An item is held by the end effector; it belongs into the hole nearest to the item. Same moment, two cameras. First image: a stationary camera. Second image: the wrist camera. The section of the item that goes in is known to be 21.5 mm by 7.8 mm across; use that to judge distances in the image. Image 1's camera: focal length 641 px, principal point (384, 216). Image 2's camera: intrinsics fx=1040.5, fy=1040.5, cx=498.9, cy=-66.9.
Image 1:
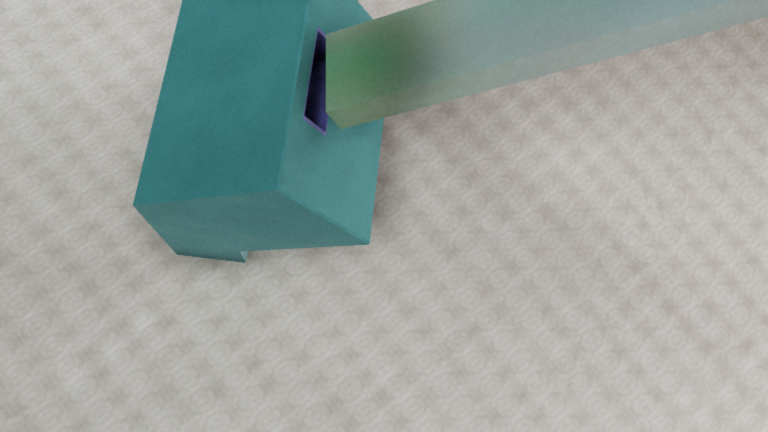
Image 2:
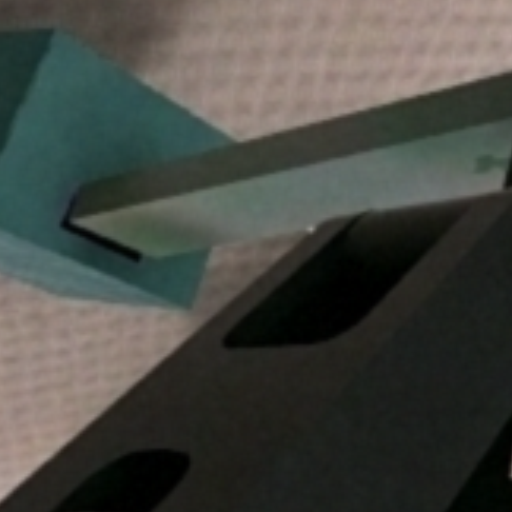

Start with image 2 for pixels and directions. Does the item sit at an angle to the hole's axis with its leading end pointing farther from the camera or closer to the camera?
farther

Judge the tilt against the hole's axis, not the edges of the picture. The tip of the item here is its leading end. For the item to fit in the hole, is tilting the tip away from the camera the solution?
No

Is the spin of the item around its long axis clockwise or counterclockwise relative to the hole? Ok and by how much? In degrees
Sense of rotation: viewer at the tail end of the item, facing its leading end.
1° clockwise

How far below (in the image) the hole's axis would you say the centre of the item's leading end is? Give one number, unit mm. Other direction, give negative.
-0.9

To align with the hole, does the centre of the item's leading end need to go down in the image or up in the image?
down

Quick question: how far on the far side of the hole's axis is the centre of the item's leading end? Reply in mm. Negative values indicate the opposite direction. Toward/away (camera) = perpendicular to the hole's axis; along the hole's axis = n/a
0.3

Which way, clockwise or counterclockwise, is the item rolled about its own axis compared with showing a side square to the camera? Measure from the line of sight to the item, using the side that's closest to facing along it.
clockwise

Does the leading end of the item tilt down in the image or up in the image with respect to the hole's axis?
down
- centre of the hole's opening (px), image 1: (321, 81)
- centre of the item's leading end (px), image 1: (332, 81)
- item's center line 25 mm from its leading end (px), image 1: (435, 51)
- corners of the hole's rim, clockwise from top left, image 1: (317, 30), (337, 50), (325, 132), (304, 115)
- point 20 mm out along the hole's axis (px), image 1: (397, 65)
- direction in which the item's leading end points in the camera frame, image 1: [-0.93, 0.19, 0.32]
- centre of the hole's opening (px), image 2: (108, 225)
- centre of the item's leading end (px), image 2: (118, 221)
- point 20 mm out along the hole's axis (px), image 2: (178, 229)
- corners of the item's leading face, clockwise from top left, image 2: (81, 184), (166, 222), (154, 258), (67, 221)
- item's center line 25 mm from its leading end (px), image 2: (196, 204)
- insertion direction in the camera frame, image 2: [-0.87, 0.10, 0.49]
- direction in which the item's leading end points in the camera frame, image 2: [-0.79, 0.28, 0.54]
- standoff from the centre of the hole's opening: 2.5 mm
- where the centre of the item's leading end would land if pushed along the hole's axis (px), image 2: (110, 221)
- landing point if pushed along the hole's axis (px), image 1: (323, 83)

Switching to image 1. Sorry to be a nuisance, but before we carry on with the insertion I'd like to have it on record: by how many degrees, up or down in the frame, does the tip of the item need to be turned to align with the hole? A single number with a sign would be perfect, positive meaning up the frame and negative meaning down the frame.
+4°

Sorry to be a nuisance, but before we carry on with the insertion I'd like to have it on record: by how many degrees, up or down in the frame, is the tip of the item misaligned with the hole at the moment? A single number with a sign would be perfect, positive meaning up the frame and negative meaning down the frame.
-4°
